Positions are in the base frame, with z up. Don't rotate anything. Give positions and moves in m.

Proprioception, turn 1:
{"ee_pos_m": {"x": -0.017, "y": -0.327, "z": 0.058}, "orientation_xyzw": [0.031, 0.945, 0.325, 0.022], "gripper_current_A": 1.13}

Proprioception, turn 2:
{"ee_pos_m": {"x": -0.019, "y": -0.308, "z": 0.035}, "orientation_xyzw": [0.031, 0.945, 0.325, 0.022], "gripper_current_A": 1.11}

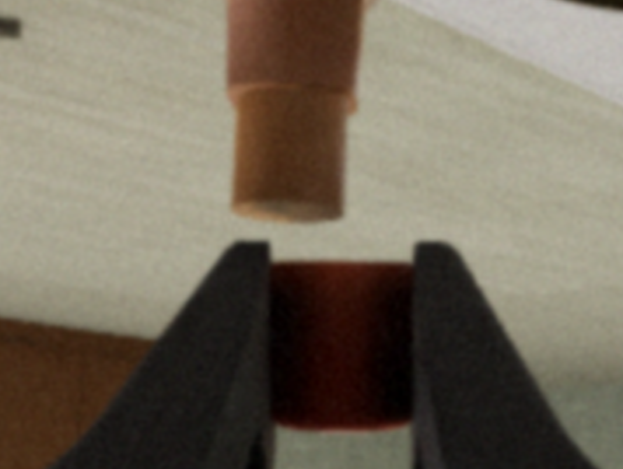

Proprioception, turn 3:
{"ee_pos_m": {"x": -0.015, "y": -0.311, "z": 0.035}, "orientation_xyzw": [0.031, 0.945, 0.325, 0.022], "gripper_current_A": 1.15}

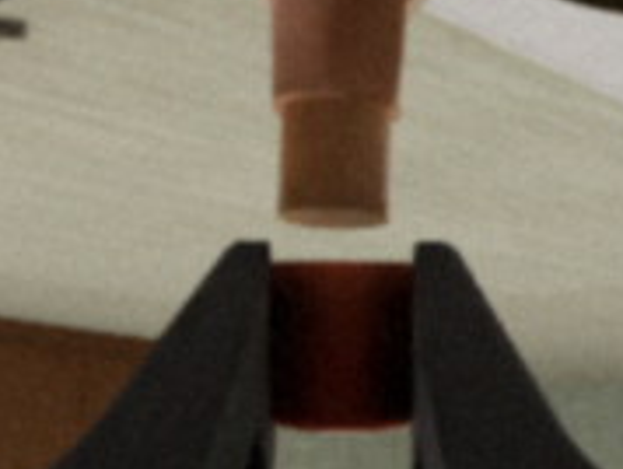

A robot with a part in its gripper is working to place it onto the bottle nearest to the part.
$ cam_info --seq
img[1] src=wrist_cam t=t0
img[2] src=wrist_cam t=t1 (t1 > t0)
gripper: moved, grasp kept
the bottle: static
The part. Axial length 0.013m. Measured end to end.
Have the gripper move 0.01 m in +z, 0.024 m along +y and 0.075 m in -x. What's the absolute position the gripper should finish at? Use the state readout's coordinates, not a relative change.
{"x": -0.090, "y": -0.287, "z": 0.045}
